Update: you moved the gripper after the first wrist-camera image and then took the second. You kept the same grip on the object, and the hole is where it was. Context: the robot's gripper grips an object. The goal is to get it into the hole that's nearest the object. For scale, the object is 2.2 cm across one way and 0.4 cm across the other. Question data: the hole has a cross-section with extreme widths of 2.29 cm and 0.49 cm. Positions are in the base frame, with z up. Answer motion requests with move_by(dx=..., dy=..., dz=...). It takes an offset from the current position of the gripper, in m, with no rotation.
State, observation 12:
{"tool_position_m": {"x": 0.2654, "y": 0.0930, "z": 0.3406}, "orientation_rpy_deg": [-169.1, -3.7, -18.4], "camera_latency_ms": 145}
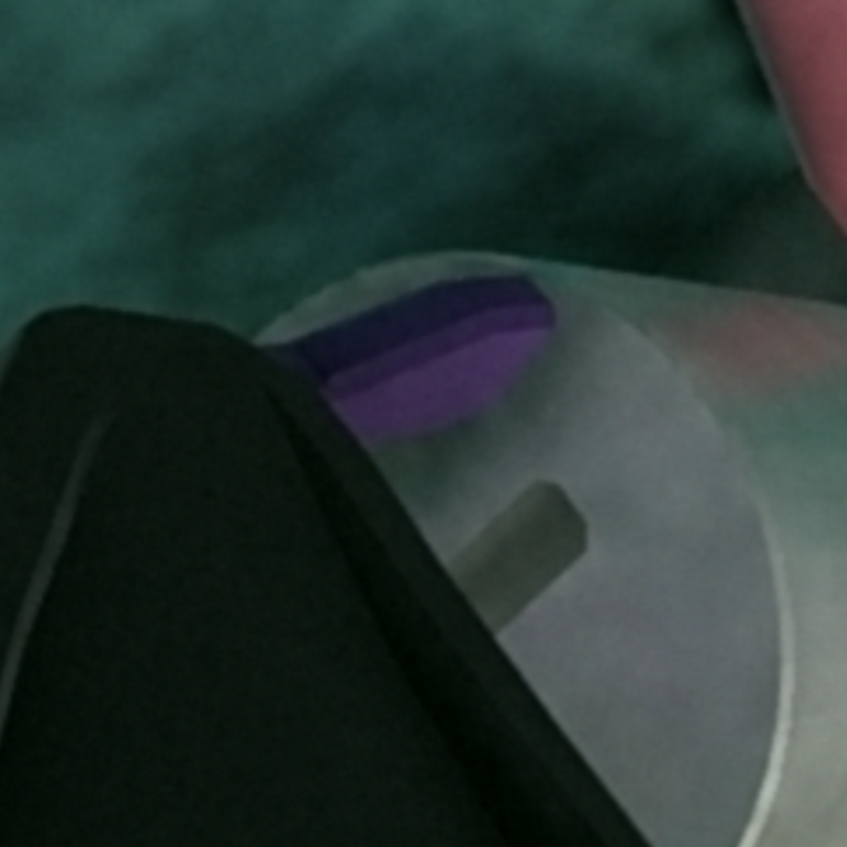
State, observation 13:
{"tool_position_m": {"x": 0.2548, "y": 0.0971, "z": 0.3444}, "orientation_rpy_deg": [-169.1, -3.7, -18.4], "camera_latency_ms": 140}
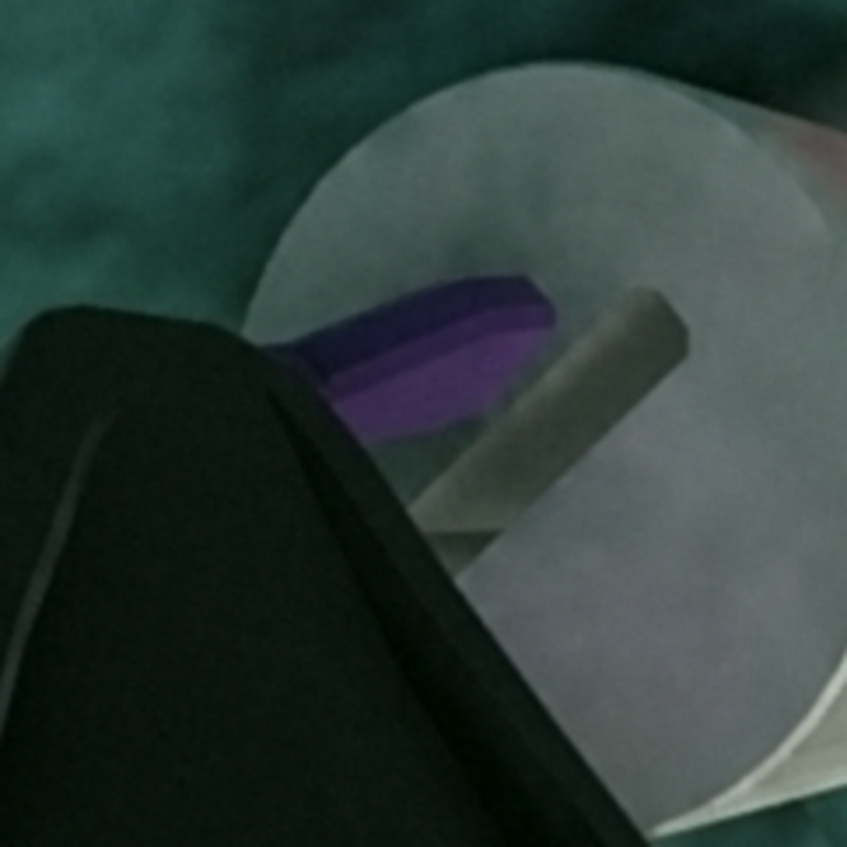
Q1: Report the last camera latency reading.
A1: 140 ms

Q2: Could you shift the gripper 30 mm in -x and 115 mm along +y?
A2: move_by(dx=-0.0300, dy=0.1150, dz=0.0000)
